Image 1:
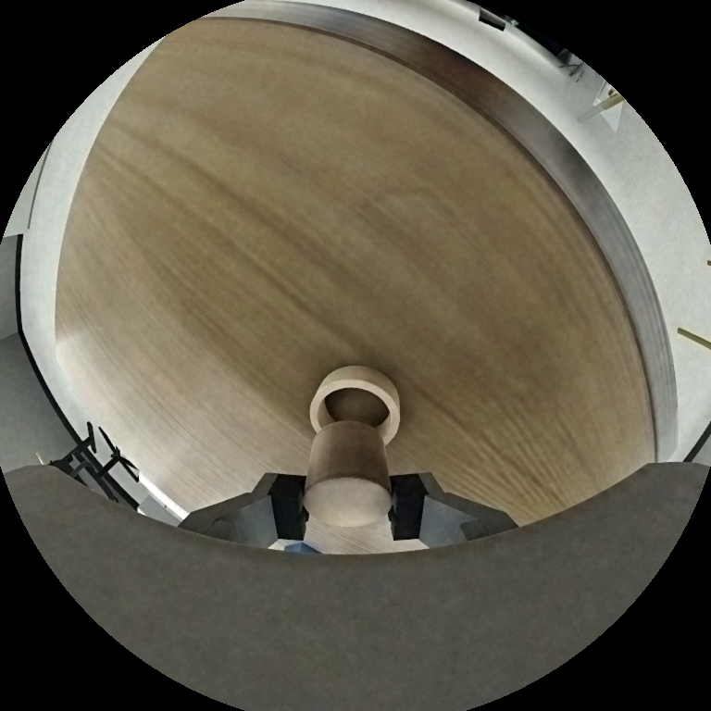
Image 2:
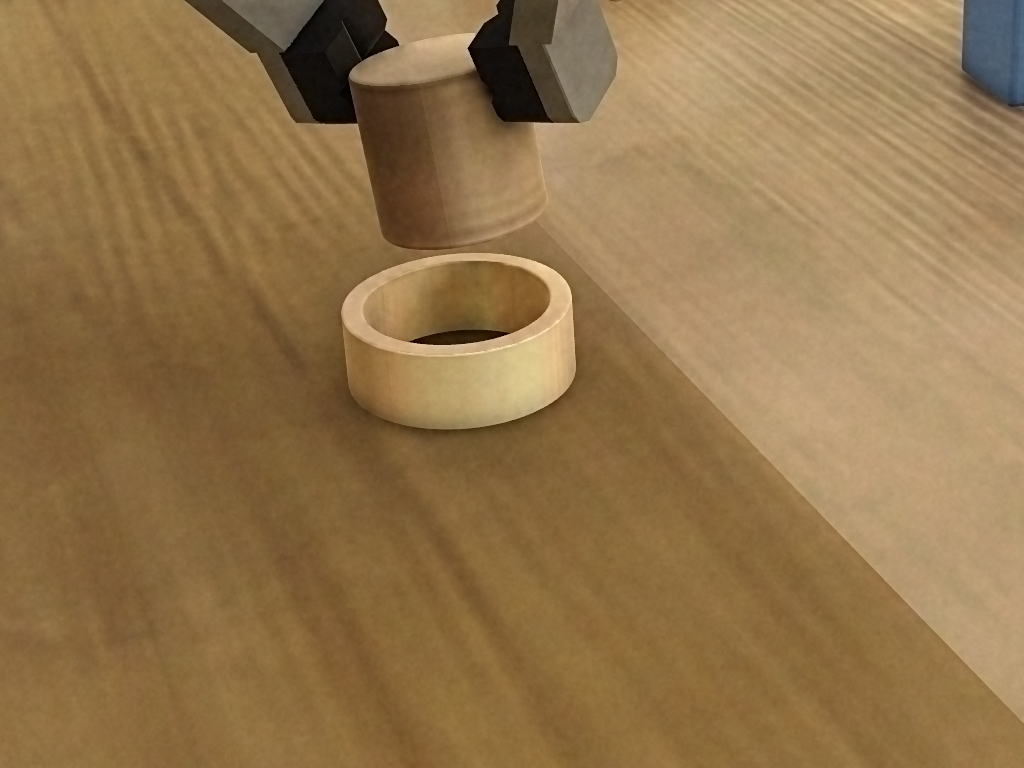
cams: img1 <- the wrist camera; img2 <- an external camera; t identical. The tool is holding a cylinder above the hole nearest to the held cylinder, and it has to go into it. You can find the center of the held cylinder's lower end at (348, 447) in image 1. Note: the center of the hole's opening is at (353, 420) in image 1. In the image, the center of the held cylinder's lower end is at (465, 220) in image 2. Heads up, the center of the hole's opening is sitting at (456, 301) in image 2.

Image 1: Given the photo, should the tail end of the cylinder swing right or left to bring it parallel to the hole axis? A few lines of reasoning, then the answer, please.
Leading end at (348, 447)
20 mm back along its center line: (348, 485)
If it were straight, that would be at (339, 484)
The difference has a component of 8.1 px right
At about 2.9 px/mm, that's 8.1 / 2.9 = 2.8 mm
Its tail end leans asin(2.8 / 20) = 8° that way, so its leading end points left
Final answer: left

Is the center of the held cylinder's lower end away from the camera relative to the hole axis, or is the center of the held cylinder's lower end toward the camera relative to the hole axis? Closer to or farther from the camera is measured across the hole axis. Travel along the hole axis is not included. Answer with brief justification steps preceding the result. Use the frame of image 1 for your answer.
Image 1: leading end at (348, 447), hole at (353, 420)
Image 2: leading end at (465, 220), hole at (456, 301)
Let g be the gap along the axis, d the offset away from image 1's camera, and s the offset to the right in image 1
s ≈ 0.4 mm
In image 1 it looks 11.6 mm out along the axis: 0.59 g + 0.81 d = 11.6
In image 2 it looks 13.9 mm out along the axis: 0.9 g + 0.32 d + 0.31 s = 13.9
Solving: g = 13.8 mm, d = 4.3 mm
Final answer: away
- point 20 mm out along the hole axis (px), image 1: (346, 450)
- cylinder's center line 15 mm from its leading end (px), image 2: (449, 137)
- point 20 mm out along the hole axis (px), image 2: (448, 195)
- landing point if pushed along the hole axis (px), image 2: (470, 292)
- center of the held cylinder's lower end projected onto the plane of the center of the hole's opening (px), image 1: (353, 427)

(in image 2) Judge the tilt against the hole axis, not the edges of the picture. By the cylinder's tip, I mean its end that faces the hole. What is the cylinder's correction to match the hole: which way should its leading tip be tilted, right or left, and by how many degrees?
Left, 6 degrees
